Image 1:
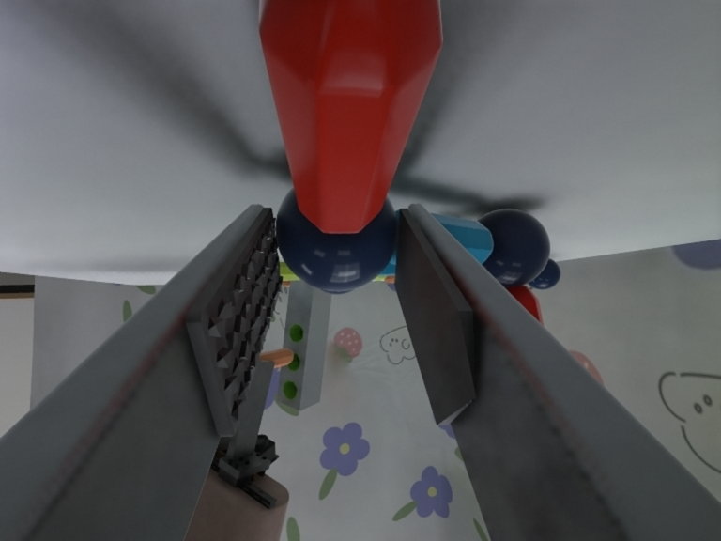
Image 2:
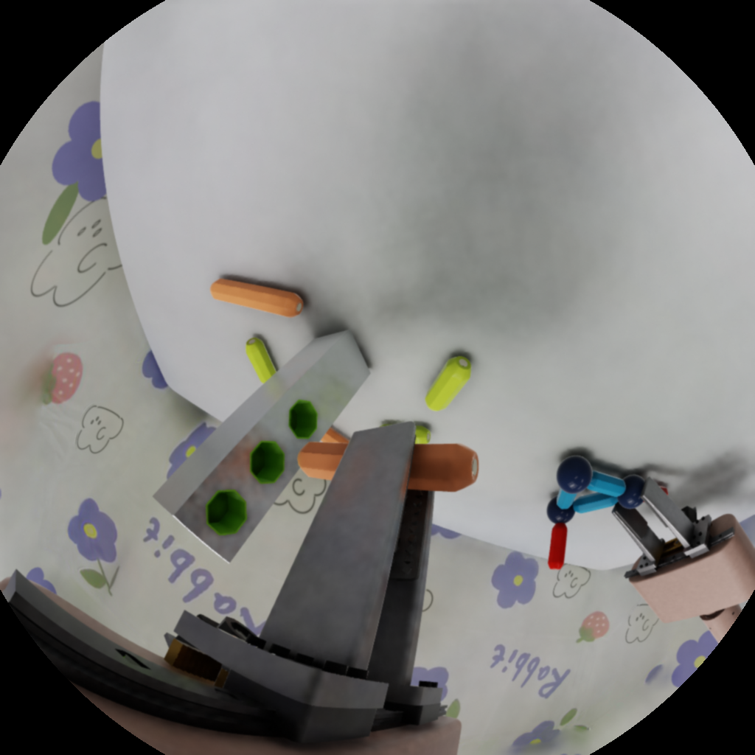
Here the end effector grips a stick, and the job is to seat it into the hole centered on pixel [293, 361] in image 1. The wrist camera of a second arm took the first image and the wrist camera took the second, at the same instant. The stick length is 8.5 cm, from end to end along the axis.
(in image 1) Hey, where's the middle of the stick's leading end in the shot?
(290, 355)
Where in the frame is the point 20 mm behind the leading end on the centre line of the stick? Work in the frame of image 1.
(277, 358)
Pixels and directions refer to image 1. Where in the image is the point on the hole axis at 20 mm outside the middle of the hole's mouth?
(280, 365)
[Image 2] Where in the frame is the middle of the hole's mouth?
(267, 462)
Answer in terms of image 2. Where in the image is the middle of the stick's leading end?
(305, 458)
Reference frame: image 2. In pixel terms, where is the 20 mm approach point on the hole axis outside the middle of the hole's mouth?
(293, 466)
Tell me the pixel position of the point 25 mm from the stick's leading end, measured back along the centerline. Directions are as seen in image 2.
(343, 461)
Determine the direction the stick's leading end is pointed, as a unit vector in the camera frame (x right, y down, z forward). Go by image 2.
[-0.83, 0.11, 0.55]
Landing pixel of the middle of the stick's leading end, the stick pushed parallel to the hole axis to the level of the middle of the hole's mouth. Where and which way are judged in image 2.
(287, 456)
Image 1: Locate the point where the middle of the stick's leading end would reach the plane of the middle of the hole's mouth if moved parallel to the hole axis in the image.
(298, 353)
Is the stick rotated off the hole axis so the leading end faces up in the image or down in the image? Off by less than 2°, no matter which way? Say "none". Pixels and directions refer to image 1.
none
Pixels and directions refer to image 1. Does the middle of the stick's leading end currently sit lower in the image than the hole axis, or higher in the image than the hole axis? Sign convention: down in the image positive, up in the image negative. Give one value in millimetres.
-7.7
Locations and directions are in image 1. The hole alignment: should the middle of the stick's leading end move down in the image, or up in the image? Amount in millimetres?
7.7 mm down
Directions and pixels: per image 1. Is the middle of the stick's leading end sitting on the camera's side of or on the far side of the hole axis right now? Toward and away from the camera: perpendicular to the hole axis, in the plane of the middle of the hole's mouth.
Camera's side
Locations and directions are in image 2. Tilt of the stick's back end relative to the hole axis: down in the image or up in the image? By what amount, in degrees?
0°
